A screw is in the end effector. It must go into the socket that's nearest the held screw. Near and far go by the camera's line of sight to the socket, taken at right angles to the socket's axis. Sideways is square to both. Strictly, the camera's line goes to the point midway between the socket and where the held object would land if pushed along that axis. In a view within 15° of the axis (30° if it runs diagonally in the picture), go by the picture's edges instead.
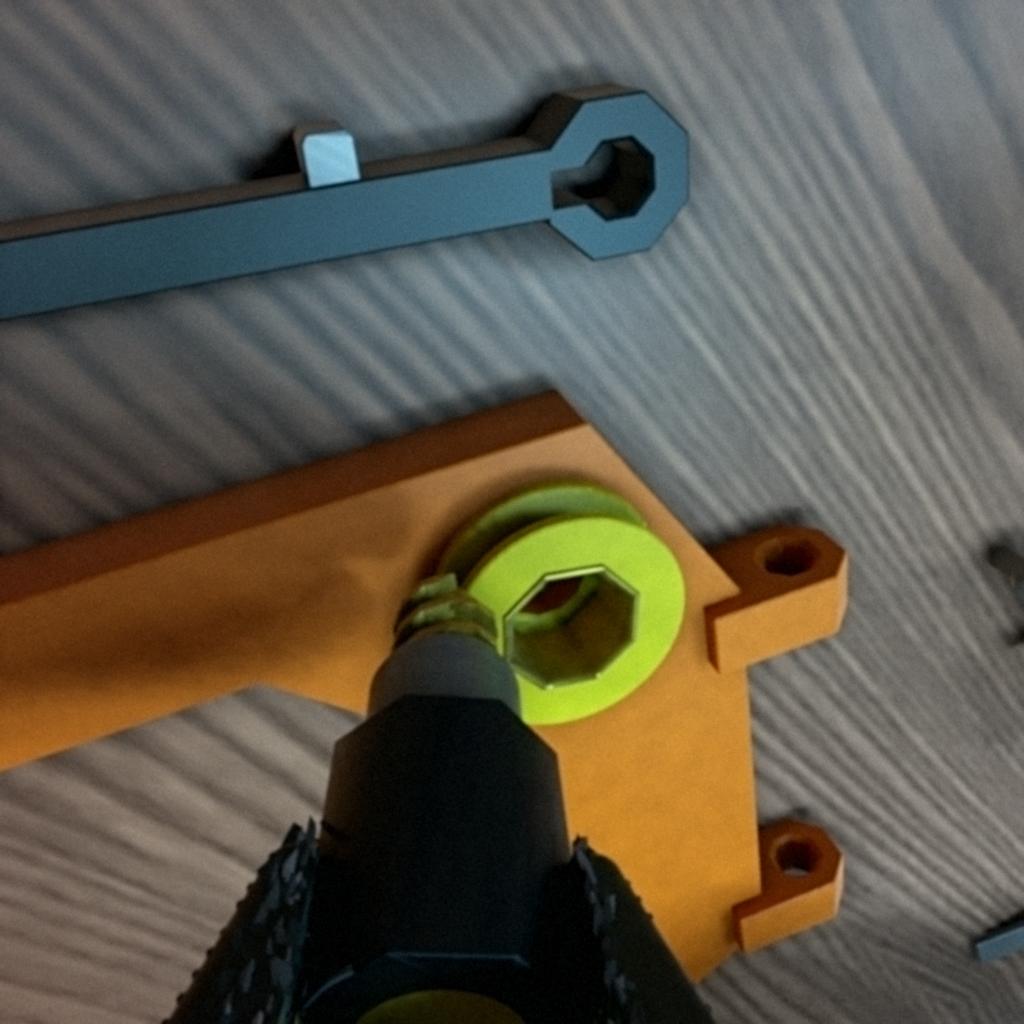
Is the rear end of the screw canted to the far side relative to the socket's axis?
No
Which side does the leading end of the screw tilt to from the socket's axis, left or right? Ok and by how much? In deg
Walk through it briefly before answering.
Leading end at [446, 612]
50 mm back along its center line: [440, 1002]
If it were straight, that would be at [595, 985]
The difference has a component of 142.4 px left
At about 13.62 px/mm, that's 142.4 / 13.62 = 10.5 mm
Its rear end leans asin(10.5 / 50) = 12° that way, so its leading end points right
So: Right, 12°
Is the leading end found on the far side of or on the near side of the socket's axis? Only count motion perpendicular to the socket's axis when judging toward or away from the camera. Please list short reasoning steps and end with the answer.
Leading end at [446, 612], socket at [572, 630]
Gap along the axis ≈ 5.1 mm
Pushed straight in, it lands at [437, 589]
Its miss has a component of 97.4 px to the near side
Scale that way ≈ 5.98 px/mm
Offset = 97.4 / 5.98 = 16.3 mm
So: Near side
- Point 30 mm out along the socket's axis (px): [666, 789]
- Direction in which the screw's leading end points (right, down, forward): [-0.05, -0.47, 0.88]
